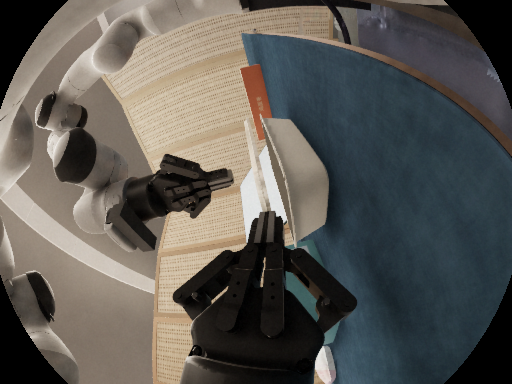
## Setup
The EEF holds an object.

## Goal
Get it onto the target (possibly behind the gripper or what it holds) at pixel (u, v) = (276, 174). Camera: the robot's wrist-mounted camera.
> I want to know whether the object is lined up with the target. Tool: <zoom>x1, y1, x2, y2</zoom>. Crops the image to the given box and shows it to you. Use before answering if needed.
<zoom>150, 50, 400, 300</zoom>
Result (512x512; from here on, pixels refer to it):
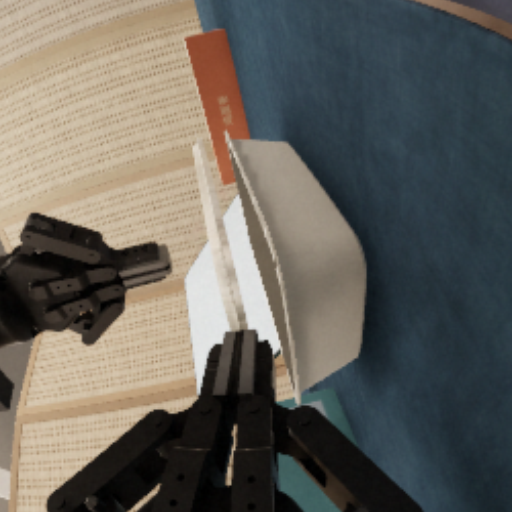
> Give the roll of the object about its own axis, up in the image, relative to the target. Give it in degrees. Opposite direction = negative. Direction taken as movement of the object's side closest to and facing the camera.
0.9
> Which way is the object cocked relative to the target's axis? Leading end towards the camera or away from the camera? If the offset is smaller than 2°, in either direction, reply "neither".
neither
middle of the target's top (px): [259, 254]
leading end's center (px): [231, 258]
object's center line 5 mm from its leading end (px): [223, 259]
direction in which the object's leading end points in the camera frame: [0.97, -0.23, -0.05]
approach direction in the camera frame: [0.97, -0.24, -0.07]
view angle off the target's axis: 86.6°
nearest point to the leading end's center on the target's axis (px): [231, 260]
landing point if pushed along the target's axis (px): [258, 251]
